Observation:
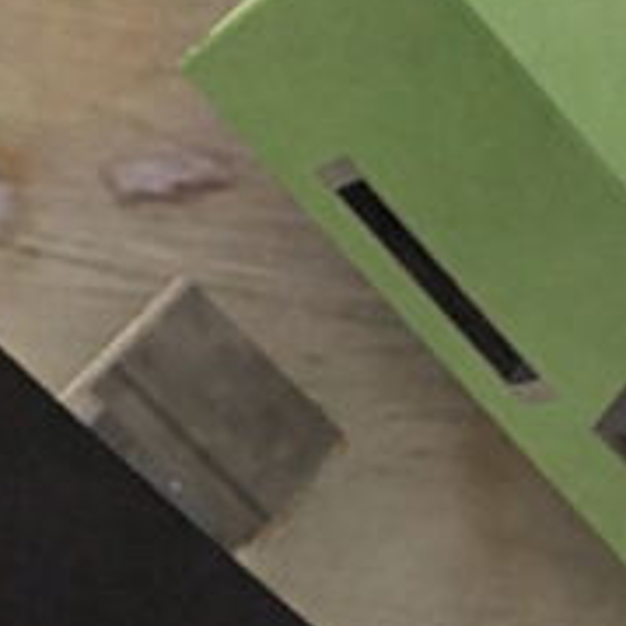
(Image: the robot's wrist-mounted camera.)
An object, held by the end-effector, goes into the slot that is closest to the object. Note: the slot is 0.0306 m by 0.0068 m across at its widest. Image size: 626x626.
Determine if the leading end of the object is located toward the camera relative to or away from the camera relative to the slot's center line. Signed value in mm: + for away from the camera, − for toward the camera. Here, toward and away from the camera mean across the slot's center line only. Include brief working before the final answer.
Leading end at (265, 360), slot at (438, 285)
Gap along the axis ≈ 15.9 mm
Pushed straight in, it lands at (351, 266)
Its miss has a component of 42.6 px away from the camera
Scale that way ≈ 3.93 px/mm
Offset = 42.6 / 3.93 = 10.8 mm
Final answer: 10.8

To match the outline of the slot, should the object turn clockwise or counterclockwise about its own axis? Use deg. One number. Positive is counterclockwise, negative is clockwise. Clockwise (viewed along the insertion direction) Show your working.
Across its leading end, its midline runs from (181, 274) to (349, 443)
Matched to the slot, that would run from (185, 271) to (343, 445)
So it's rolled about 6° counterclockwise
Final answer: -6

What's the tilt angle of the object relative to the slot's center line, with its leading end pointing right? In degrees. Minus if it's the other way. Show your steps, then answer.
Leading end at (265, 360)
10 mm back along its center line: (209, 421)
If it were straight, that would be at (207, 422)
The difference has a component of 0.6 px right
At about 9.11 px/mm, that's 0.6 / 9.11 = 0.1 mm
Its tail end leans asin(0.1 / 10) = 1° that way, so its leading end points left
Final answer: -1

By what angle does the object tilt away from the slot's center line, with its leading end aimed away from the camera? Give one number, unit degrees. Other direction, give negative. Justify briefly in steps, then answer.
If it were straight, the object would be seen about 69° from end-on
It's seen about 65° from end-on
Its tail end leans 69 - 65 = 4° toward the camera, so its leading end points away from the camera
Final answer: 4
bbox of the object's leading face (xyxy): [176, 270, 355, 445]
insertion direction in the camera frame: [0.64, -0.61, 0.47]
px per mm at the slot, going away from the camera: 4.2
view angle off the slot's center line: 63°
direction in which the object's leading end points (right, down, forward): [0.62, -0.58, 0.53]
